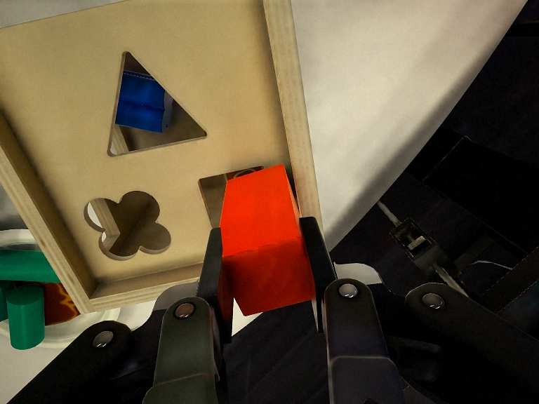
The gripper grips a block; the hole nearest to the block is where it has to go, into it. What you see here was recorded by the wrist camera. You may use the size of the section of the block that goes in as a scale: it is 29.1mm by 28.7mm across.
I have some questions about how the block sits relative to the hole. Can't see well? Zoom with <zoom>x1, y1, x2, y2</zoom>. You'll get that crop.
<zoom>120, 90, 370, 340</zoom>
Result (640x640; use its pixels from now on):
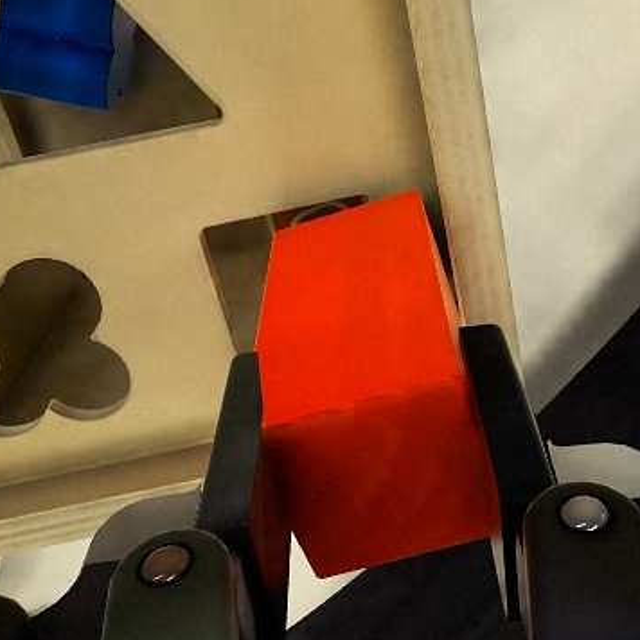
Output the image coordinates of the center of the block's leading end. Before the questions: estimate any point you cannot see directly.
(368, 272)
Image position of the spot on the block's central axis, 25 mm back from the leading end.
(373, 341)
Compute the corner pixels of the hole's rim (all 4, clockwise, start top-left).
(196, 229), (370, 192), (403, 344), (244, 377)
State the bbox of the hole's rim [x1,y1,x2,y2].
[196, 192, 403, 377]
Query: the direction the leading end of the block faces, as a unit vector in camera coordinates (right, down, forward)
[-0.05, -0.49, 0.87]
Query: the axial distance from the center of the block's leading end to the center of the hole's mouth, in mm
6
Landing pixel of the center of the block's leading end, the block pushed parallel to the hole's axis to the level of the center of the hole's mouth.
(366, 260)
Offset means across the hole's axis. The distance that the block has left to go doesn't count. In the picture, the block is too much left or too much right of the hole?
Too much right
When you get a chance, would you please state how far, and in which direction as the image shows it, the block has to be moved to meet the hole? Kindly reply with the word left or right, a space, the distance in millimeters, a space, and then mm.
left 13 mm
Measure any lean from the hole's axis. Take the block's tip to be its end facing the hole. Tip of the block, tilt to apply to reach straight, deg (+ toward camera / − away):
-4°
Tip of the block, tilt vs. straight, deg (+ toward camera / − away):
4°
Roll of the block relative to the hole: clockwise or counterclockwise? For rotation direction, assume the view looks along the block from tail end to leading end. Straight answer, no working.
Counterclockwise
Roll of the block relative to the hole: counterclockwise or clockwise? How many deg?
7° counterclockwise
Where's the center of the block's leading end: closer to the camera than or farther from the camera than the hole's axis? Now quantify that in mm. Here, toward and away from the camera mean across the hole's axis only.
6 mm closer
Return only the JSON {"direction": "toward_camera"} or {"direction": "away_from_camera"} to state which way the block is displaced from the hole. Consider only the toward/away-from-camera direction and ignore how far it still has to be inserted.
{"direction": "toward_camera"}
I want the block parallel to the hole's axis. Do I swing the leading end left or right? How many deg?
1° left
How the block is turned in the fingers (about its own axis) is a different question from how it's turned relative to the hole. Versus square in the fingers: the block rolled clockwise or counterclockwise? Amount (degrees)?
11° counterclockwise
